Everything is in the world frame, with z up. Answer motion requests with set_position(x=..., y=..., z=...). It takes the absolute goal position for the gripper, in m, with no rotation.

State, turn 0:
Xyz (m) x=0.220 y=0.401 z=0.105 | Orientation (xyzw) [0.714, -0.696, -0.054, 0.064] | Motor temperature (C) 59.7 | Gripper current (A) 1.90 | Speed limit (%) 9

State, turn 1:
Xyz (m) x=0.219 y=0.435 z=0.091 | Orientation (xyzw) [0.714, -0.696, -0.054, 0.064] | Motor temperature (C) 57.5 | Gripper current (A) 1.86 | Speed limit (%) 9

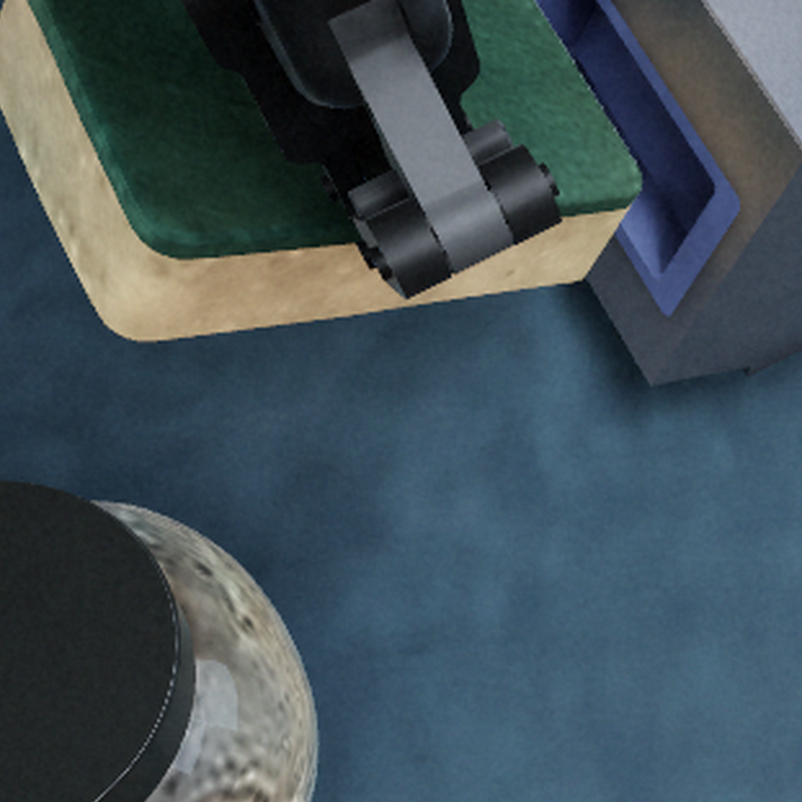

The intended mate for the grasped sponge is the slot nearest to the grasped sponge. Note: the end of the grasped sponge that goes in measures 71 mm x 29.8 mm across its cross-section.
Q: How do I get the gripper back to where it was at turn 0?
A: set_position(x=0.220, y=0.401, z=0.105)

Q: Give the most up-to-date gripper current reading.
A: 1.86 A

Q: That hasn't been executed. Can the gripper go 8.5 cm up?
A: set_position(x=0.219, y=0.435, z=0.176)
